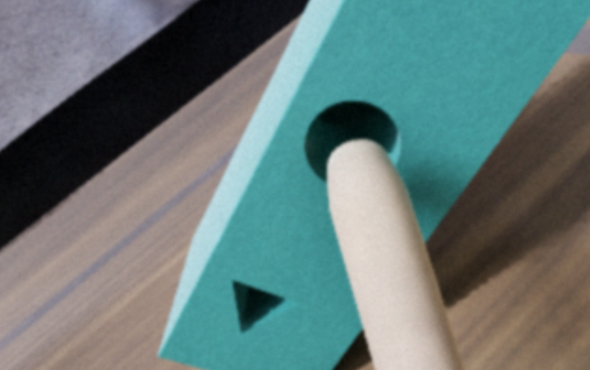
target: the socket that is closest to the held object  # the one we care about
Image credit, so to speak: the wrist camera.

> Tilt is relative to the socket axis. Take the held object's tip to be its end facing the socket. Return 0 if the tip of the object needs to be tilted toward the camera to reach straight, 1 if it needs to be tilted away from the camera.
1

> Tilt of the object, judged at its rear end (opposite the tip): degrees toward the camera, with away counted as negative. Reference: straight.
-13°

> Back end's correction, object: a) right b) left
b

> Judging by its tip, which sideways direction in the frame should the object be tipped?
Right

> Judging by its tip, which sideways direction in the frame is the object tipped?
Left
